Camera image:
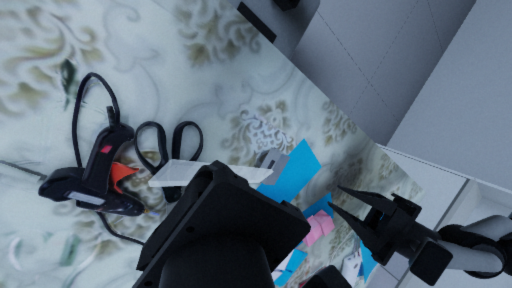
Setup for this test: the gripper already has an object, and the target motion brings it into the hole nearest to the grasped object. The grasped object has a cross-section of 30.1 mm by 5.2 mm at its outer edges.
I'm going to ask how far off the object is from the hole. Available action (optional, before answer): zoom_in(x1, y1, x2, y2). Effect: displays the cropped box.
zoom_in(210, 130, 310, 230)
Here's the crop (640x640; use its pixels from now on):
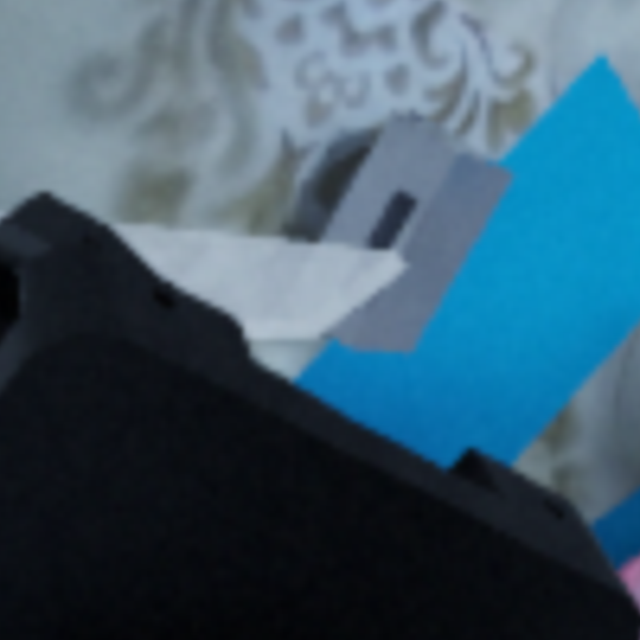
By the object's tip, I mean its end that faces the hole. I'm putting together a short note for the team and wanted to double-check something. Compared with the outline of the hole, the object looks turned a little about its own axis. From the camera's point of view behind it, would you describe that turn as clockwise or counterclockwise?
Clockwise
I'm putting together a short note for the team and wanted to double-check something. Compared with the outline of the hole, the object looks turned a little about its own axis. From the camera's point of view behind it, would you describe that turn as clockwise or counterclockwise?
Clockwise
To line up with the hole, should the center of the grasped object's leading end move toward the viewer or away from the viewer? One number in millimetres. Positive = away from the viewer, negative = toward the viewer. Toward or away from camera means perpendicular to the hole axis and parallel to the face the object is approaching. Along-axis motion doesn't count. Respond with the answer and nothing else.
-2
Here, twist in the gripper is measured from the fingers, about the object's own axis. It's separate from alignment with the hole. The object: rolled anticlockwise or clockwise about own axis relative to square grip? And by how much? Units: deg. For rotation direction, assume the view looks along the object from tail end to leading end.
13° clockwise
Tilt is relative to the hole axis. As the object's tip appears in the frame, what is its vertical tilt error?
Tip tilted up
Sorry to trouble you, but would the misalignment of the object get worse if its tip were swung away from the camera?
Yes
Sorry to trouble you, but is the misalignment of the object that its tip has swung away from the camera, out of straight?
Yes
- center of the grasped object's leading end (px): (356, 294)
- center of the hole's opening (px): (376, 248)
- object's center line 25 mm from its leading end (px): (311, 293)
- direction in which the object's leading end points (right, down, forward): [0.46, 0.15, 0.87]
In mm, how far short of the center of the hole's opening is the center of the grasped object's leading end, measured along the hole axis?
Can't tell exactly at this size: probably 0 to 15 mm. A closer look would help.
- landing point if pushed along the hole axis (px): (361, 294)
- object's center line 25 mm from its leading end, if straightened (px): (306, 286)
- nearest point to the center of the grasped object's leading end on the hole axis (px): (372, 247)
